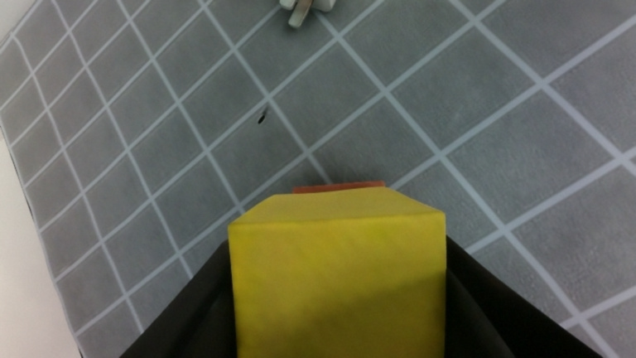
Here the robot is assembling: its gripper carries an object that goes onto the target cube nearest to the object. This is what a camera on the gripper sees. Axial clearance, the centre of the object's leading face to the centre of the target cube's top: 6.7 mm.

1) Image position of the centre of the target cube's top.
(333, 236)

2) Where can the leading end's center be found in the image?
(331, 246)

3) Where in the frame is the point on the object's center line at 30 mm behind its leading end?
(334, 304)

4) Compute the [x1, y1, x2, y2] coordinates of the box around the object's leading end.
[272, 186, 389, 304]

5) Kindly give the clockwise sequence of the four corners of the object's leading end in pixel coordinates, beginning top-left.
(272, 191), (385, 186), (389, 301), (279, 304)

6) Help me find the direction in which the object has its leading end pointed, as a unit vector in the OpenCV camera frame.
[0.04, -0.06, 1.00]

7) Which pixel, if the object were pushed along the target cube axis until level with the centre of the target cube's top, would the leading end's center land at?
(335, 242)

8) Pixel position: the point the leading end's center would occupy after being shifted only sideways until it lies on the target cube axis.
(329, 239)

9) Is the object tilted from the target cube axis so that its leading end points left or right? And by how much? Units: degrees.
Left, 13°

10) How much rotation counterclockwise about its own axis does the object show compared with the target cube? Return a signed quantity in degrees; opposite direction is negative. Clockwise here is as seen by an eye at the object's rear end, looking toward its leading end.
-2

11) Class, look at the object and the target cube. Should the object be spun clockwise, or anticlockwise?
anticlockwise

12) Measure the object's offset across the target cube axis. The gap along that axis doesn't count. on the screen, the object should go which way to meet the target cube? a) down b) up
b

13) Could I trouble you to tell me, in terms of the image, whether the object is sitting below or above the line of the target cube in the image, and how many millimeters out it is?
Below, 2.1 mm

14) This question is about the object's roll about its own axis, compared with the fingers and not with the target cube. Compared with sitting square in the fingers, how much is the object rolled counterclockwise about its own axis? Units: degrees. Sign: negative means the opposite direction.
-1

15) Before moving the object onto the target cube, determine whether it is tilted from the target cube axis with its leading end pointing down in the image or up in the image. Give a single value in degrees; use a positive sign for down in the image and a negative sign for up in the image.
-8

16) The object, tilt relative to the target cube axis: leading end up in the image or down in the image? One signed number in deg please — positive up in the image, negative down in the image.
+8
